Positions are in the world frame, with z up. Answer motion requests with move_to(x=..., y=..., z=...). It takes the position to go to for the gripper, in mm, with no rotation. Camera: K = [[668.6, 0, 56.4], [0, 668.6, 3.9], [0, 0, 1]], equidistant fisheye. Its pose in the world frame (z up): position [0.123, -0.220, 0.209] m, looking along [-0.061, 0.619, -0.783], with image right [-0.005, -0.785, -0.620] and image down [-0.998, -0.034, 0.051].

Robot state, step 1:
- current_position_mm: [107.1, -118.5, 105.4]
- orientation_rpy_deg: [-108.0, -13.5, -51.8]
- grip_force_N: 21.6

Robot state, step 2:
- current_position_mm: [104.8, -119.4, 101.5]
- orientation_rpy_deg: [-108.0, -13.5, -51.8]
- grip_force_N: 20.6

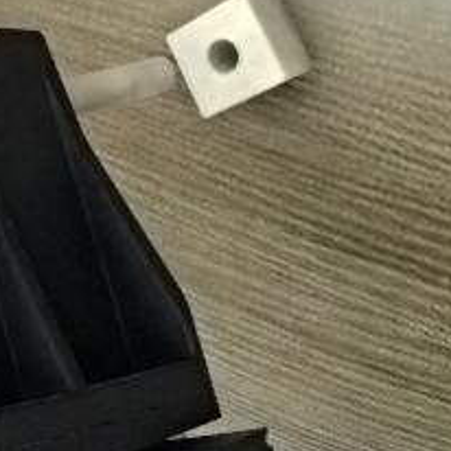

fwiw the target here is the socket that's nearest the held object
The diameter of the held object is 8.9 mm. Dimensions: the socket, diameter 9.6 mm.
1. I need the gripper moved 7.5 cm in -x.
move_to(x=29.8, y=-119.4, z=101.5)

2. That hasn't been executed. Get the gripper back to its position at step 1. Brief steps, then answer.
Now at [104.8, -119.4, 101.5]
Move by [2.3, 0.9, 3.9]
x: 104.8 + 2.3 = 107.1
y: -119.4 + 0.9 = -118.5
z: 101.5 + 3.9 = 105.4
Answer: move_to(x=107.1, y=-118.5, z=105.4)

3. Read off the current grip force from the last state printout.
20.6 N
